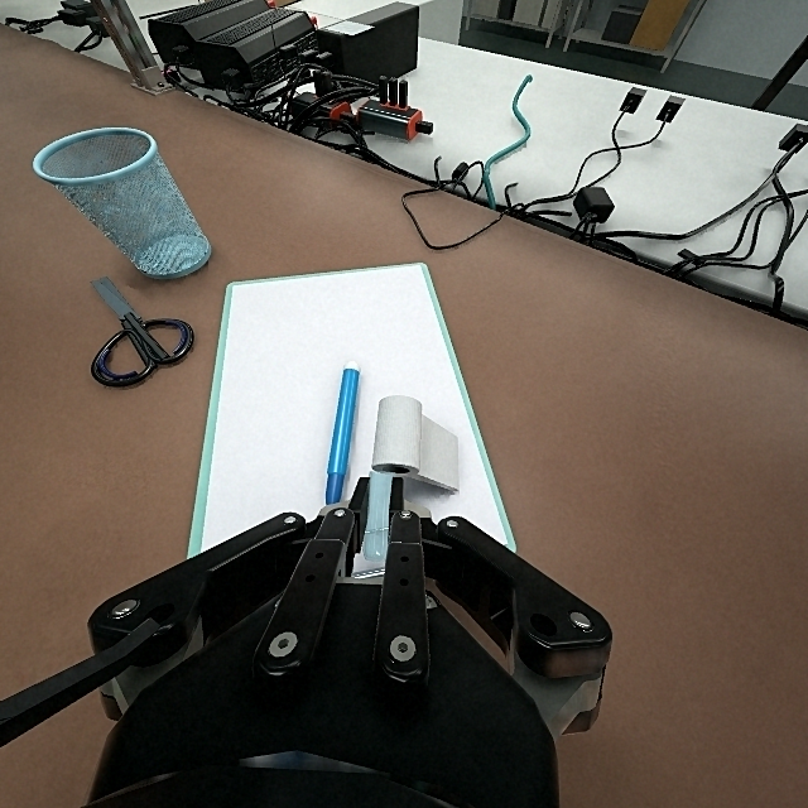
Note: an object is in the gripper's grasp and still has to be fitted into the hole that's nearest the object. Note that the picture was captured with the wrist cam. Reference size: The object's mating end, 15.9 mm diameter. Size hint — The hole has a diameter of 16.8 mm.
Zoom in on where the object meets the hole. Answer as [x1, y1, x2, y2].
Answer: [270, 430, 440, 600]
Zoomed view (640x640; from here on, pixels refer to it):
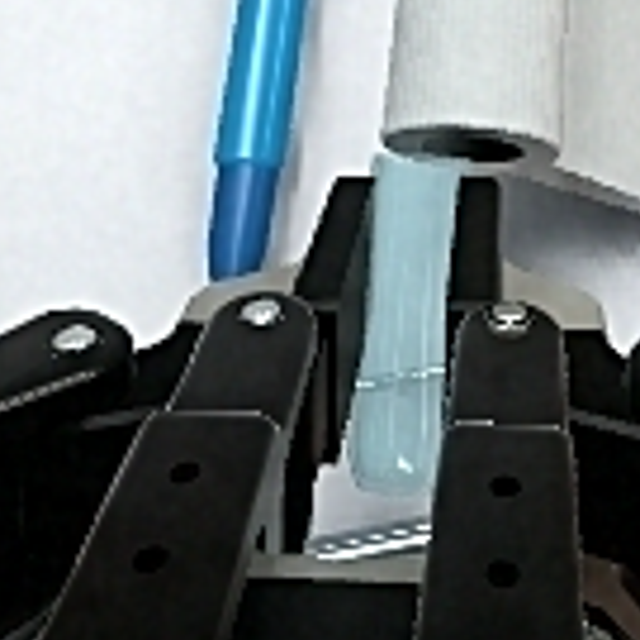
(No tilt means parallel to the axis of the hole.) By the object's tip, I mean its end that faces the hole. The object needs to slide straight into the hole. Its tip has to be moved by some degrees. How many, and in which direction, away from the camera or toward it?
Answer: 8 degrees, away from the camera.
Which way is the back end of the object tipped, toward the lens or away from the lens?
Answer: Away from the lens
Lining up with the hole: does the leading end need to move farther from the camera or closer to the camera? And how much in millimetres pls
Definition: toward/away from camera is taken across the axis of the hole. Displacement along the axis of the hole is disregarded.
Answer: Can't tell exactly from this view: probably between 10.0 mm closer and 4.0 mm farther. I'd look again from closer, or from another side.
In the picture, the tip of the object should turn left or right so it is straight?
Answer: right
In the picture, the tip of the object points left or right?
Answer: left
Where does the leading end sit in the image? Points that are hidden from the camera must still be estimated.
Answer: [423, 159]
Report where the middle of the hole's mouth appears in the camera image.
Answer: [470, 149]
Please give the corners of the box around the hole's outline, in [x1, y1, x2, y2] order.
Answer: [417, 135, 524, 162]
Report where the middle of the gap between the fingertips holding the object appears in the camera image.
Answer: [416, 238]
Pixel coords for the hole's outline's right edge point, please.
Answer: [524, 154]
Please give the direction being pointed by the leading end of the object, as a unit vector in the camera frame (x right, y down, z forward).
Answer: [0.05, -0.95, 0.32]
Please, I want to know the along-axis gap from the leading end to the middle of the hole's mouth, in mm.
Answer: 2.0 mm
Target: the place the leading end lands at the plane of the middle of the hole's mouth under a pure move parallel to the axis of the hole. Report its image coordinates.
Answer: [424, 146]
